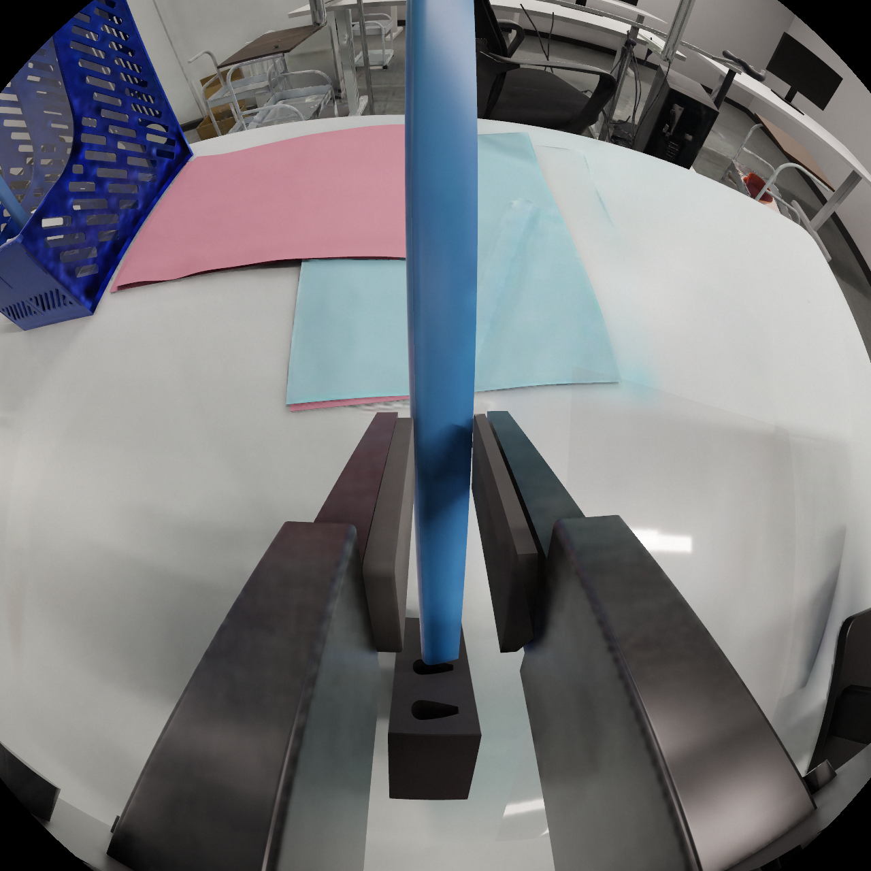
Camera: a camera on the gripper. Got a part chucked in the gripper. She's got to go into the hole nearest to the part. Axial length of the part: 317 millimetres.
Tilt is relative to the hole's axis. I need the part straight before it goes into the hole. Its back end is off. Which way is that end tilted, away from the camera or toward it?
Toward the camera.

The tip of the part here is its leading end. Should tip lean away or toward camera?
toward

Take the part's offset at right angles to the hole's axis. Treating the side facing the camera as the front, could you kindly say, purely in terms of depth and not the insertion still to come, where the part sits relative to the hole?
In front of it

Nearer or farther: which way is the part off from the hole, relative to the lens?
Nearer

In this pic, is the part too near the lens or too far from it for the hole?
Too near

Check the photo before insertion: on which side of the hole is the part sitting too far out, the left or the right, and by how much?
The right, 2.2 mm

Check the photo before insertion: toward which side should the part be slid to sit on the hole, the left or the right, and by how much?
The left, 2.2 mm

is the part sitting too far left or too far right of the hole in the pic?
too far right

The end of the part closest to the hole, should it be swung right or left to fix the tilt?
It should be swung left.
